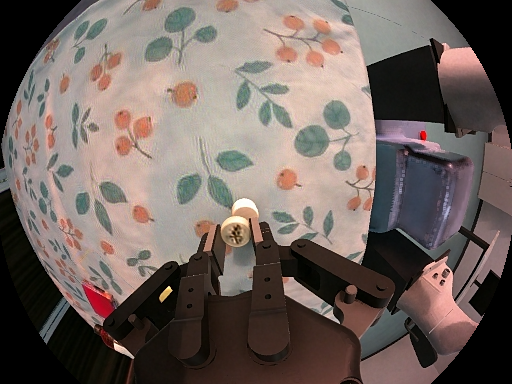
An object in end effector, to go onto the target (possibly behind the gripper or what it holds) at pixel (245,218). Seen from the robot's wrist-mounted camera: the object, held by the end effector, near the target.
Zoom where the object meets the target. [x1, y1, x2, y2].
[210, 180, 310, 280]
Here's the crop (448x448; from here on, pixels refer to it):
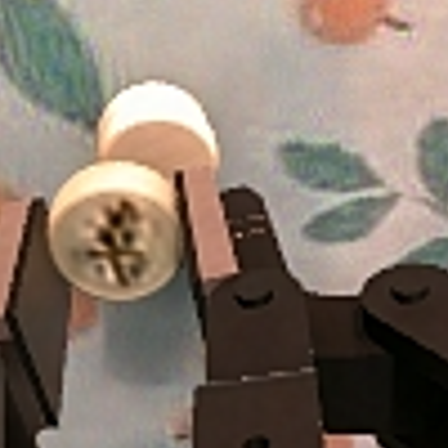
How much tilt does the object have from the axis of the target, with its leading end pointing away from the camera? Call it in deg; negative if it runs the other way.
2
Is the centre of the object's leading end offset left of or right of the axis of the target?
Left
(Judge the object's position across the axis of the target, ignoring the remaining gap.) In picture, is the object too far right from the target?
No
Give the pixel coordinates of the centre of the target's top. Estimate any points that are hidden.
[158, 170]
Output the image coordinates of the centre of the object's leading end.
[118, 219]
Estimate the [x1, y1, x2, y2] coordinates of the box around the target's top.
[98, 115, 217, 221]
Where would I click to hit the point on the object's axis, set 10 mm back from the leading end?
[117, 247]
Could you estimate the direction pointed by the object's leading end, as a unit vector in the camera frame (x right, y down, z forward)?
[-0.08, -0.29, 0.95]
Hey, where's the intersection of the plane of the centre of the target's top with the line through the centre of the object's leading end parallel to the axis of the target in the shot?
[119, 177]
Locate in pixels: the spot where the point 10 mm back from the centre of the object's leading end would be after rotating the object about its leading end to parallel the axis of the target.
[118, 248]
